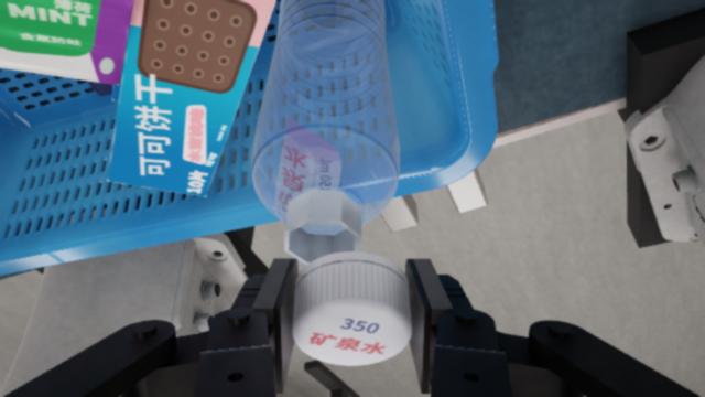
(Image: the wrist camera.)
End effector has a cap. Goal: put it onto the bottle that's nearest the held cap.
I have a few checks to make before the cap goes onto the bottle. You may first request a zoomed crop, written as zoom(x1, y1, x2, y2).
zoom(220, 80, 530, 390)
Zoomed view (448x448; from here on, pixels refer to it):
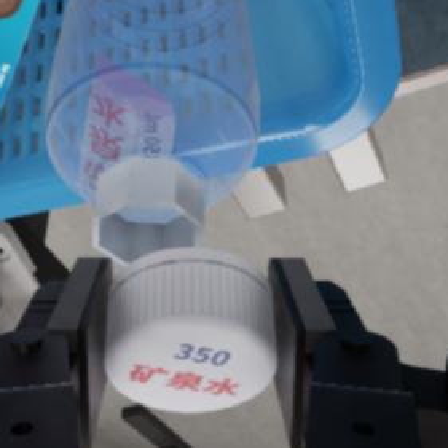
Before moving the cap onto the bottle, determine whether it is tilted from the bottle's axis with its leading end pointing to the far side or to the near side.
Far side
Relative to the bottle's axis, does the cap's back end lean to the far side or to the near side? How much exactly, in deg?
Near side, 3°
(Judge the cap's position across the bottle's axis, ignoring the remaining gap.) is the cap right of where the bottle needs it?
yes
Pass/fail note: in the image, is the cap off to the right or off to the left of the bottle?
Off to the right
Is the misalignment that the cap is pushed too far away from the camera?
No
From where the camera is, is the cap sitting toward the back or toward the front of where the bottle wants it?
front
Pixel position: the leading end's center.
[190, 298]
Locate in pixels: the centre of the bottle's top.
[148, 236]
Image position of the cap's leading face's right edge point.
[271, 299]
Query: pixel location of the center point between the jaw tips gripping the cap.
[190, 313]
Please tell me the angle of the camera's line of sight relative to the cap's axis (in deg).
54°
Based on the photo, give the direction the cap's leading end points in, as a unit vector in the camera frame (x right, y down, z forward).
[-0.01, -0.70, 0.72]
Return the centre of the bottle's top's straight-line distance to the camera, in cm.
17.6 cm
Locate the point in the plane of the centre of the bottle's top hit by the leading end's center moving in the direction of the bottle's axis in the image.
[189, 206]
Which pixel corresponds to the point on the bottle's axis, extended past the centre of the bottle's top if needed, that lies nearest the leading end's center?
[144, 326]
